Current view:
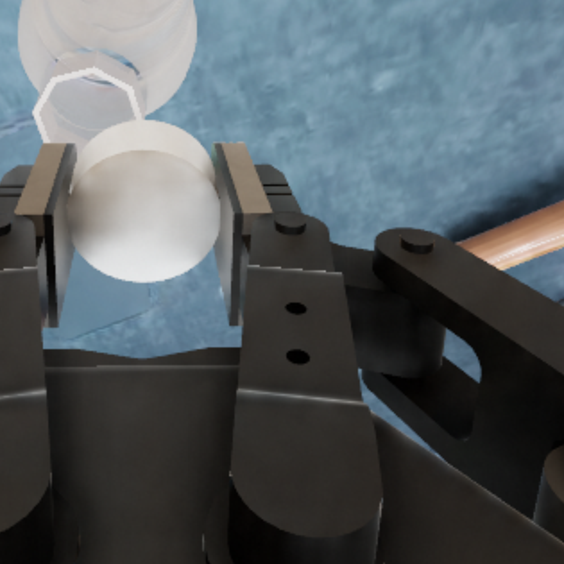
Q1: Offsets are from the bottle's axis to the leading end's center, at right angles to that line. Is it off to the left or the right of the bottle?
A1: right
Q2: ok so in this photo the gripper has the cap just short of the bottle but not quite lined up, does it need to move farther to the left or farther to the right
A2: farther to the left
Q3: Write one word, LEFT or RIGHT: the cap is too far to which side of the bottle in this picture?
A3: RIGHT
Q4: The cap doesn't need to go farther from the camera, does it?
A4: No, it doesn't.
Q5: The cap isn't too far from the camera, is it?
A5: Yes, it is.
